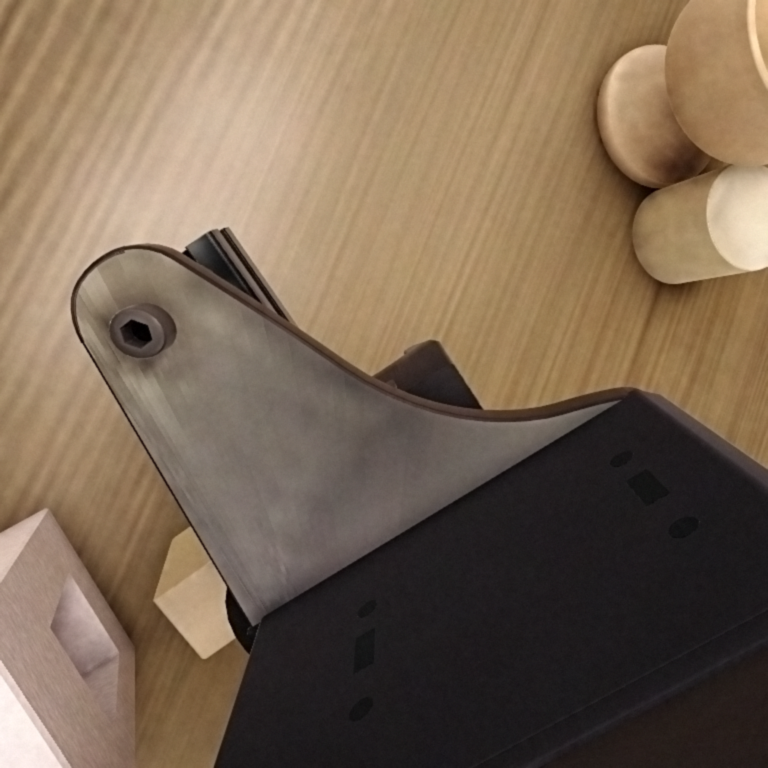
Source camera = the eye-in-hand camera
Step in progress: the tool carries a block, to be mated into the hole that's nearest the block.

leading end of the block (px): [185, 595]
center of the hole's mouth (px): [89, 641]
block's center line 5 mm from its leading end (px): [207, 580]
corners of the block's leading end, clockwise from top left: [171, 538], [213, 589], [202, 662], [151, 602]
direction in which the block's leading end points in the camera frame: [-0.82, 0.57, -0.04]
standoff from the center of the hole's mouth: 18.3 mm
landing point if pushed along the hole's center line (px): [97, 649]
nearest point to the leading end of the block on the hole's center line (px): [179, 586]
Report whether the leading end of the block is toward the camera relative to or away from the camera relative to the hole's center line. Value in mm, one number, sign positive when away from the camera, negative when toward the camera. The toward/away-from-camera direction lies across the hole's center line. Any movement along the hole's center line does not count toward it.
+2.5
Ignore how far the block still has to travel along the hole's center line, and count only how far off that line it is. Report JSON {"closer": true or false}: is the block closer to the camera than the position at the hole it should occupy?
{"closer": false}
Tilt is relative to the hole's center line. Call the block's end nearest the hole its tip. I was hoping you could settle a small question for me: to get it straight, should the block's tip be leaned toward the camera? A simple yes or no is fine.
Yes
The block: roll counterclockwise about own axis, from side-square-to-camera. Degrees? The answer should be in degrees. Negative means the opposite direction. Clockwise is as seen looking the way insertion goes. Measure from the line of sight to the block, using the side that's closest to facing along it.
+18.4
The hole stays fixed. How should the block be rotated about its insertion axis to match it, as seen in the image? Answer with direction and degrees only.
clockwise 2.9 degrees
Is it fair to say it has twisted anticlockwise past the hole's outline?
Yes
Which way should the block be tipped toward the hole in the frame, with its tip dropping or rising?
rising
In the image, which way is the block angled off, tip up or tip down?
Tip down
